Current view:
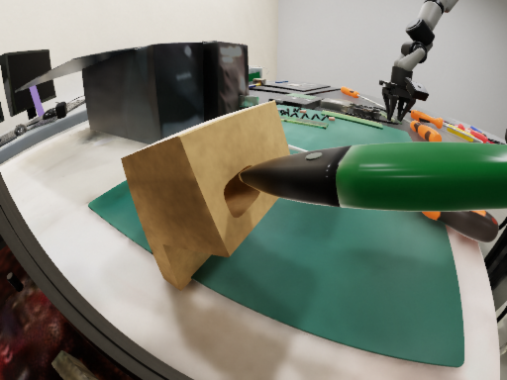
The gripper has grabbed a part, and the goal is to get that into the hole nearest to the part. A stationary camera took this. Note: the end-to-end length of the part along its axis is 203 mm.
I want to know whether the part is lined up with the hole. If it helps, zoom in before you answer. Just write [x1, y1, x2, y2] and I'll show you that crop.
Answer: [140, 30, 440, 330]
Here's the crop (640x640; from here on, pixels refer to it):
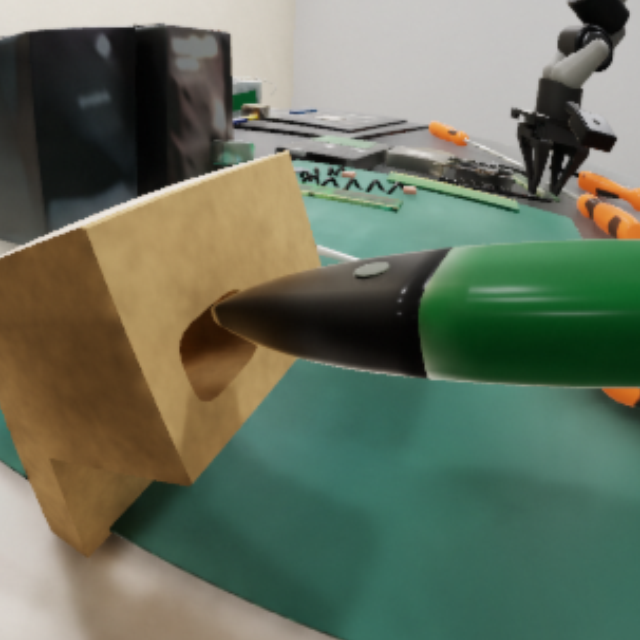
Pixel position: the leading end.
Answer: (217, 313)
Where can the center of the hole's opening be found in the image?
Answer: (223, 342)
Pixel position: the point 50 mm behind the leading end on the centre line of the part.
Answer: (543, 306)
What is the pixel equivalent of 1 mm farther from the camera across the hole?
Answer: 3.5
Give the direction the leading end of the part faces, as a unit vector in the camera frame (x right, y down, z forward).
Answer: [-0.76, -0.02, 0.65]
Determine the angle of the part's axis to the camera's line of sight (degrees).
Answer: 46.4°
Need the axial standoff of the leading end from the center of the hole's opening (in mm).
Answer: 1 mm
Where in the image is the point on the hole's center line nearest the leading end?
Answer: (228, 342)
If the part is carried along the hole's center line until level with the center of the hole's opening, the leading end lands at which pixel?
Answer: (211, 313)
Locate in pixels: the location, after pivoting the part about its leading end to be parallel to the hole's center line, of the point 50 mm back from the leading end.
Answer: (544, 283)
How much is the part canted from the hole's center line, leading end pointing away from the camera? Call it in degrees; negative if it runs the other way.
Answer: +6.6
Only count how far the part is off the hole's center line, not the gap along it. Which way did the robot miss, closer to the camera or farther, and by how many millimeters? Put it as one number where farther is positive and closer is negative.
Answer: -2 mm
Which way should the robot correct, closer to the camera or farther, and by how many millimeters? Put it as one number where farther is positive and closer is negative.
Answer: +2 mm
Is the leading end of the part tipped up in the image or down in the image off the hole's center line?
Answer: up
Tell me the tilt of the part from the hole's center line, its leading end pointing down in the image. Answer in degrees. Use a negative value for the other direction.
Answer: -3.3
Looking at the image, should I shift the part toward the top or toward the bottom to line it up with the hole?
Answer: Shift it toward the bottom of the image.
